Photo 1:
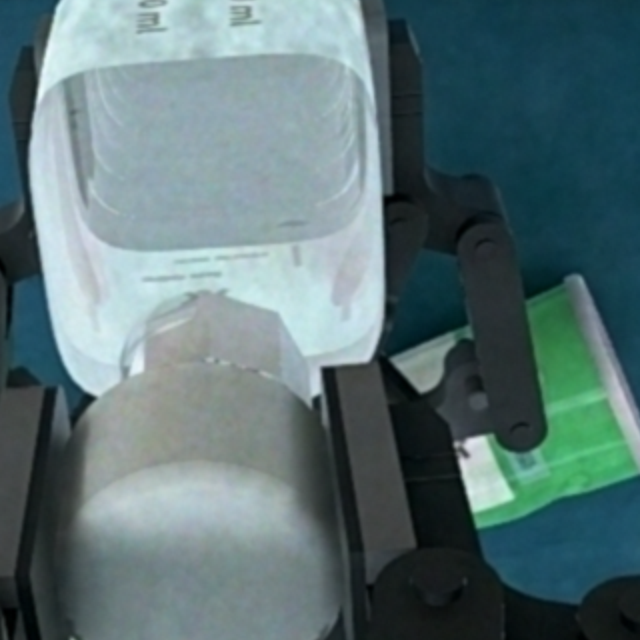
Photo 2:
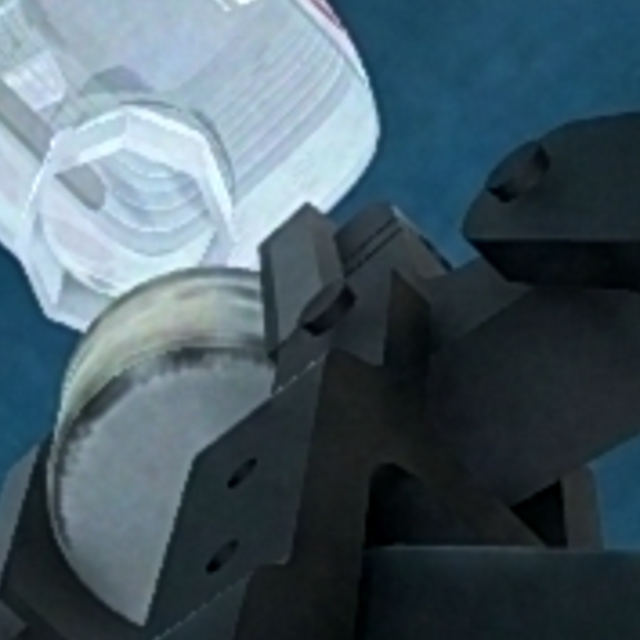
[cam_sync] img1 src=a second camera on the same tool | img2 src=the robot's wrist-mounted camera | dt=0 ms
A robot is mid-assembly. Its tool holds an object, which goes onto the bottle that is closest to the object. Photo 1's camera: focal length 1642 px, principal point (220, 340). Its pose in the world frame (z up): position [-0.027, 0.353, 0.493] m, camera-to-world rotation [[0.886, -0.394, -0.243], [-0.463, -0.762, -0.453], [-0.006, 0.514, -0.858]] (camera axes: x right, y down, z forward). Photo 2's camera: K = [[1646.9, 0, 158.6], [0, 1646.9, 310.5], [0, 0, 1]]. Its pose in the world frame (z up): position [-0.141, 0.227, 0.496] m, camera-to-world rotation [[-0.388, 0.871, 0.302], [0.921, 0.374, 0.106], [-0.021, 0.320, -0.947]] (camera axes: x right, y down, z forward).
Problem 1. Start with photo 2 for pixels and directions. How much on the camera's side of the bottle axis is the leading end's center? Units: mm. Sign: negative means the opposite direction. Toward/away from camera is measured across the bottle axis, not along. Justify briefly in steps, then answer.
Photo 2: leading end at (214, 411), bottle at (124, 243)
Photo 1: leading end at (199, 477), bottle at (217, 440)
Let g be the gap along the axis, d the offset away from photo 2's camera, and s the offset to the right in photo 2
s ≈ 11.1 mm
In photo 2 it looks 16.0 mm out along the axis: 0.28 g + 0.95 d - 0.1 s = 16.0
In photo 1 it looks 4.3 mm out along the axis: 0.57 g - 0.62 d - 0.55 s = 4.3
Solving: g = 28.7 mm, d = 9.6 mm
So: -9.6
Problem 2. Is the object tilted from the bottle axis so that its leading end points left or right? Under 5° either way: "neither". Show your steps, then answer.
Leading end at (214, 411)
10 mm back along its center line: (214, 450)
If it were straight, that would be at (215, 450)
The difference has a component of 1.2 px left
At about 10.11 px/mm, that's 1.2 / 10.11 = 0.1 mm
Its rear end leans asin(0.1 / 10) = 1° that way, so its leading end points right
So: neither
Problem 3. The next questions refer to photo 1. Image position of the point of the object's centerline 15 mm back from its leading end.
(199, 557)
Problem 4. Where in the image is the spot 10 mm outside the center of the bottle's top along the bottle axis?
(216, 483)
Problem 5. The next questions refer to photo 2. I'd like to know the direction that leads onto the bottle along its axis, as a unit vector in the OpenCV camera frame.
[0.02, -0.32, 0.95]
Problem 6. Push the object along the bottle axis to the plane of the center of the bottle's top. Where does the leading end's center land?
(212, 322)
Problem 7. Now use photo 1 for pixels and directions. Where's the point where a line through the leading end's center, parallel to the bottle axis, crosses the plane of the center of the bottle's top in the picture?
(203, 350)
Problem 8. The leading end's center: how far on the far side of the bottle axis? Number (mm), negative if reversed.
-14.4
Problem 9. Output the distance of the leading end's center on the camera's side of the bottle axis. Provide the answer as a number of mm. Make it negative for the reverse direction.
+14.4
